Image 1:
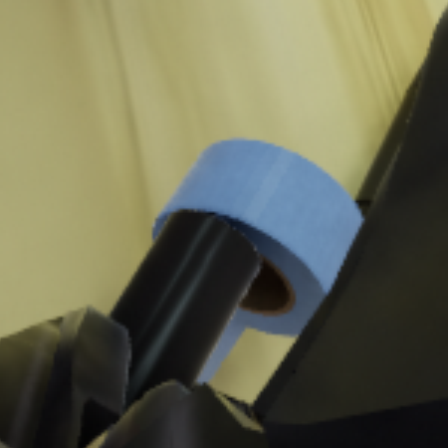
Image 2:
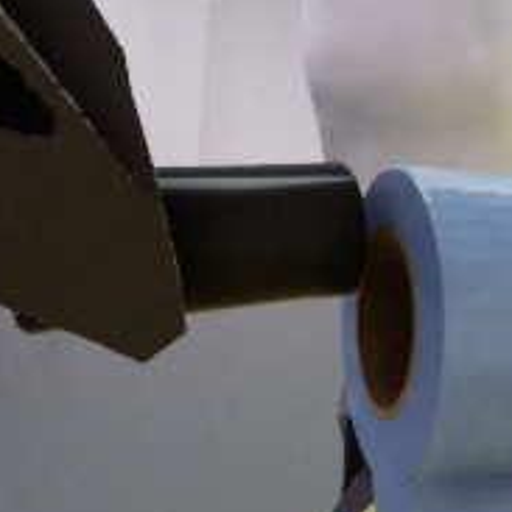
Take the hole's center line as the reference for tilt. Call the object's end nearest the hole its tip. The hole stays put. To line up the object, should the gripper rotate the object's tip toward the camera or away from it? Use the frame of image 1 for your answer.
Rotate the tip 7° away from the camera.

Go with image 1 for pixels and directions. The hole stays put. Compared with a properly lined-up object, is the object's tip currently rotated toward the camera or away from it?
The tip is rotated 7° toward the camera.

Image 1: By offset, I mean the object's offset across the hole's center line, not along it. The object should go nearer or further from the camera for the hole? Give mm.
Further, 12.6 mm.

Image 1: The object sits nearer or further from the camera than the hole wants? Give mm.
Nearer, 12.6 mm.

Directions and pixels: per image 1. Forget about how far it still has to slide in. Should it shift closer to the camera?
No

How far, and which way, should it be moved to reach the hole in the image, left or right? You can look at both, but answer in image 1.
7.0 mm right

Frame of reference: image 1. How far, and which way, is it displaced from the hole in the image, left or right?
7.0 mm left
